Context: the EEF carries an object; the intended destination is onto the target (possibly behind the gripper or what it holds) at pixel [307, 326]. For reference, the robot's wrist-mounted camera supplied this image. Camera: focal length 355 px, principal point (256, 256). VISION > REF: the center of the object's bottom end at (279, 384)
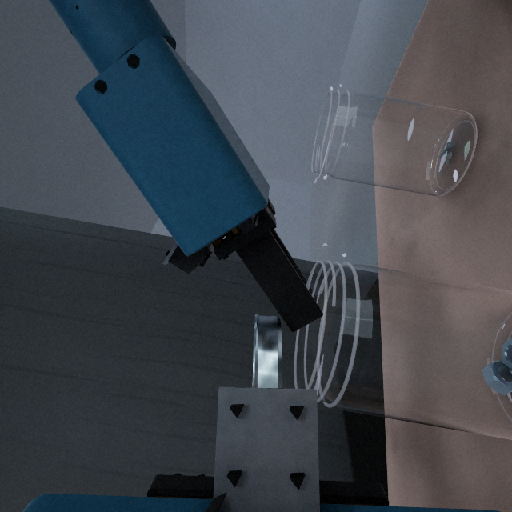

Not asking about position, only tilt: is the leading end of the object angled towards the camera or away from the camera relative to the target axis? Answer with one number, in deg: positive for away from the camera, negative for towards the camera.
-3.7

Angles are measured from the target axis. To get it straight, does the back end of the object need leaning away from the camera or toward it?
Toward the camera

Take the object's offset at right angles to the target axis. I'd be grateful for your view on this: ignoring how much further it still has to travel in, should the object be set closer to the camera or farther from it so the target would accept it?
closer

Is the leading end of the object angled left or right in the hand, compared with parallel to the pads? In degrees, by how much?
right, 89.2°

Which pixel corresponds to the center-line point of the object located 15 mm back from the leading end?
(254, 383)

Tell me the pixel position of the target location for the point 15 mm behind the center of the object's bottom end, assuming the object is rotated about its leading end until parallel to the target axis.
(255, 379)

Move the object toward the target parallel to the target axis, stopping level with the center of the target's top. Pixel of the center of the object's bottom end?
(293, 386)

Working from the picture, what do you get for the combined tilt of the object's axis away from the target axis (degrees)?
9.2°
